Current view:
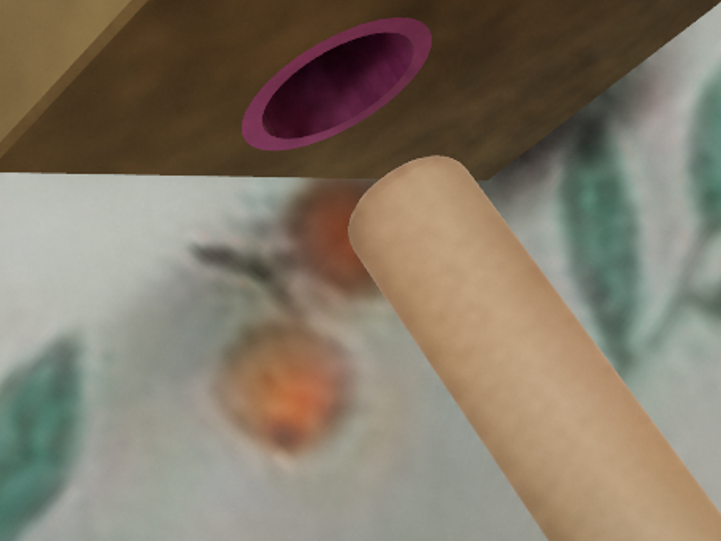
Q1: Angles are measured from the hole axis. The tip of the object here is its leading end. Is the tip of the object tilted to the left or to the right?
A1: The tip is tilted to the left.
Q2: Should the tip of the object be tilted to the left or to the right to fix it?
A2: The tip should be tilted to the right.
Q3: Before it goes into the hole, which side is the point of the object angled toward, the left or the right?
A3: It's angled toward the left.
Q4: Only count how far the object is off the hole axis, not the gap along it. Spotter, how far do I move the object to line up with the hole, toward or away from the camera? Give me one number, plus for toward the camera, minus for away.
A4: +3.9 mm
